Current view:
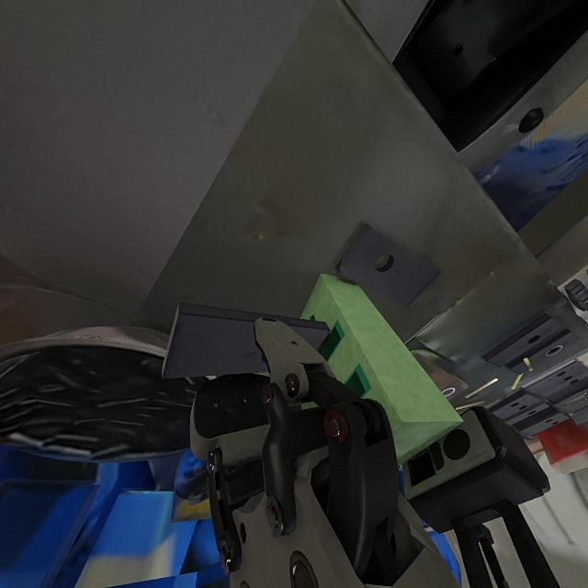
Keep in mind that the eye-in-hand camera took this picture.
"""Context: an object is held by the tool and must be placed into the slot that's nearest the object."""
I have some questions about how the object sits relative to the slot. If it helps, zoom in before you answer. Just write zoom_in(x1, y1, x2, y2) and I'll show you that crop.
zoom_in(120, 200, 390, 470)
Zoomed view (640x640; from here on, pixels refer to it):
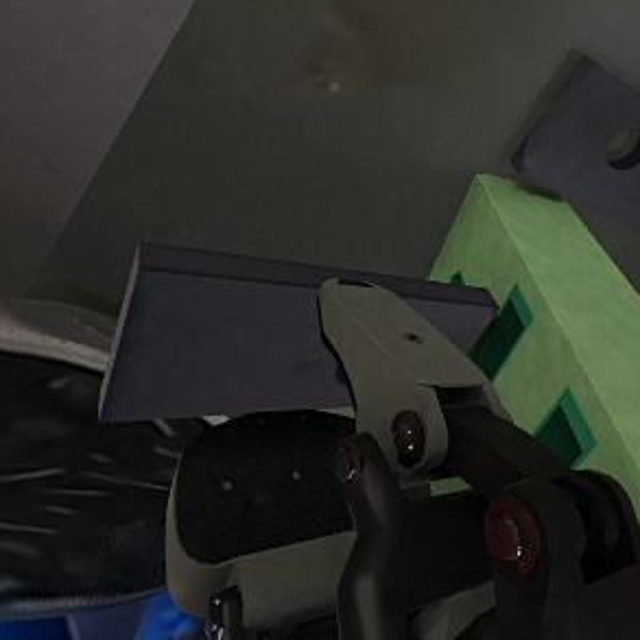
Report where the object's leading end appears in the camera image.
(457, 347)
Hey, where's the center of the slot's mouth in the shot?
(483, 368)
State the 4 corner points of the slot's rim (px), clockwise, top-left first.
(510, 297), (524, 327), (458, 432), (450, 400)
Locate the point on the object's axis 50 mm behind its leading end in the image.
(326, 347)
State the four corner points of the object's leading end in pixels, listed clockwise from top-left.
(486, 288), (500, 307), (431, 402), (421, 381)
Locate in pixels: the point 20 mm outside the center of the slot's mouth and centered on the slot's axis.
(429, 362)
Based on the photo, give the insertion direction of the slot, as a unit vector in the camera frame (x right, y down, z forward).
[0.93, 0.18, 0.32]
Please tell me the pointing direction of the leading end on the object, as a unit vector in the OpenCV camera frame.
[0.82, 0.14, 0.56]
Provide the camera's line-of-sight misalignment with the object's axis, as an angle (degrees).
50°
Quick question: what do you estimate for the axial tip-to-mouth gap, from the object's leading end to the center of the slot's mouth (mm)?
7.9 mm
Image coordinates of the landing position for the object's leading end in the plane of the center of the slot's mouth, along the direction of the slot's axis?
(478, 350)
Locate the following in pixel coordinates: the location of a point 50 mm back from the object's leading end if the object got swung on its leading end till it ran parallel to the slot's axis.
(314, 331)
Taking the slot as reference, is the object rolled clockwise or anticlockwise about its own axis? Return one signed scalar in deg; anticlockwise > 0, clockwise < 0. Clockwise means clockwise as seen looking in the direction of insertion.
0
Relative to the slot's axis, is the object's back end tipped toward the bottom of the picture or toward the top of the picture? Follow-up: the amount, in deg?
Down, 5°
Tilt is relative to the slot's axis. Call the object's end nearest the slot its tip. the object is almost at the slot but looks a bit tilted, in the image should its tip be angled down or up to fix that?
its tip should be angled down.
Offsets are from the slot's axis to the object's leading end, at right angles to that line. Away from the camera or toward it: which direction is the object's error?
Away from the camera.
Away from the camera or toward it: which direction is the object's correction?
Toward the camera.
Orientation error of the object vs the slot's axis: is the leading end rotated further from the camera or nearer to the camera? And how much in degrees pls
Further, 15°
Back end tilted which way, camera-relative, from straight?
Toward the camera.
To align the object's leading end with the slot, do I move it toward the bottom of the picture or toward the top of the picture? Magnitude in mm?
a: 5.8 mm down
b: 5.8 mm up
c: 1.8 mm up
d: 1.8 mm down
a
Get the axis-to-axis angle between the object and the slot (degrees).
16°
